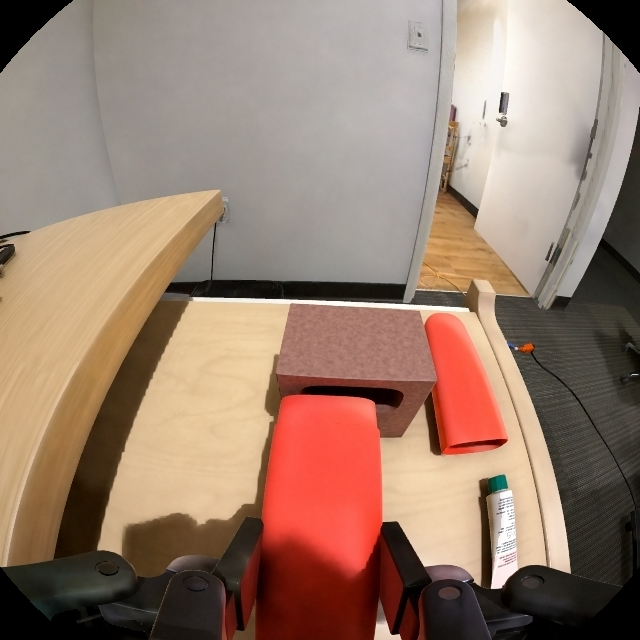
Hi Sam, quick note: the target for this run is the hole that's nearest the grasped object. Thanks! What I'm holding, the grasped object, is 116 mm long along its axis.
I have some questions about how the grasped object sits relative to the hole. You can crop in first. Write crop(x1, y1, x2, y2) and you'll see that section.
crop(110, 270, 480, 640)
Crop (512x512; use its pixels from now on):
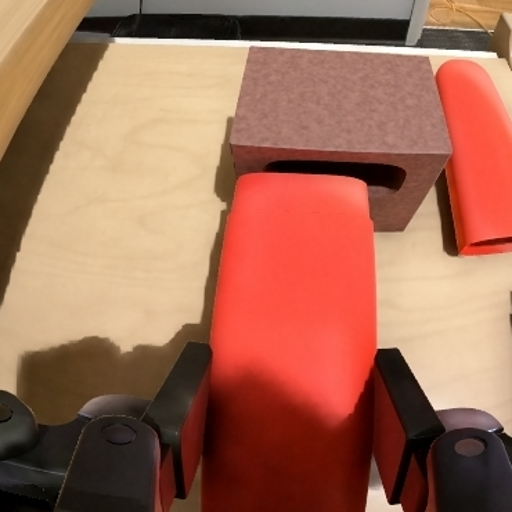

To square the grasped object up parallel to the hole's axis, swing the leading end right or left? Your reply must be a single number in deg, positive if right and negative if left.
1

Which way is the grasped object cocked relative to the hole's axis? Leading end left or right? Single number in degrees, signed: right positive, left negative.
-1

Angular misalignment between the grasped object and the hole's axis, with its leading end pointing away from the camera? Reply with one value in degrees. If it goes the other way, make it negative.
5

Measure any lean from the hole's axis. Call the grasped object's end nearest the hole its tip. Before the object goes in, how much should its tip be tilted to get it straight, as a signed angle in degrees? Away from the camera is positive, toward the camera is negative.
-5°
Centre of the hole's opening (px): (334, 180)
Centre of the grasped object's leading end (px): (301, 189)
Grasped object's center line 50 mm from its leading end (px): (292, 348)
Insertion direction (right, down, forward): [0.07, -0.69, 0.72]
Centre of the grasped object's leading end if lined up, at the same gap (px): (334, 191)
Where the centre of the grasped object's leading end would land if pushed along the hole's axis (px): (302, 179)
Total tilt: 5°
